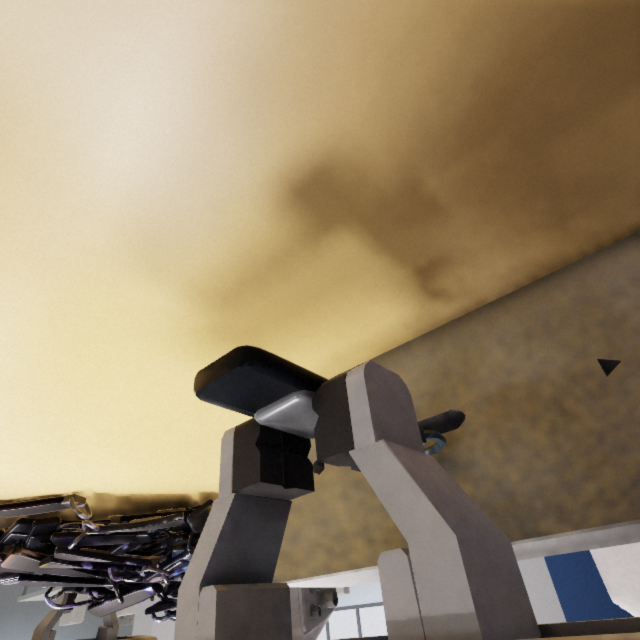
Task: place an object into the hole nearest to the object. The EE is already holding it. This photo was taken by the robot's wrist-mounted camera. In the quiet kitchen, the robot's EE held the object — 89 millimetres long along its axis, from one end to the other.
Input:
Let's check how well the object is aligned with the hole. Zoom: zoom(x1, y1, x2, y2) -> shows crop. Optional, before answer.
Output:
zoom(370, 390, 500, 520)
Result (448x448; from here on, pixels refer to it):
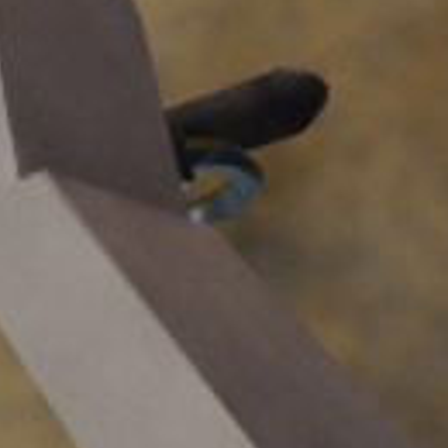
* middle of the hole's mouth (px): x=229, y=121
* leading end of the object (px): x=207, y=215
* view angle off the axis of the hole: 30°
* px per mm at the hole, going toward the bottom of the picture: 9.9
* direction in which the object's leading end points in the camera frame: [0.65, 0.39, 0.65]
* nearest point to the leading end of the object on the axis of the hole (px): x=219, y=115
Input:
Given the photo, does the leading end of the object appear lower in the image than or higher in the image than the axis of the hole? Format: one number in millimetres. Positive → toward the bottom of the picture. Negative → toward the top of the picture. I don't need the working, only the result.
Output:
9.4
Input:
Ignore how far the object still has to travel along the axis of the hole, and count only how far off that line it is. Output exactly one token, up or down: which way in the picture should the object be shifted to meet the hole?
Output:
up
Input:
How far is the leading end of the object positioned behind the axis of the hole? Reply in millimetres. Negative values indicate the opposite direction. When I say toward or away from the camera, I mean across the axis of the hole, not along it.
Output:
-3.0
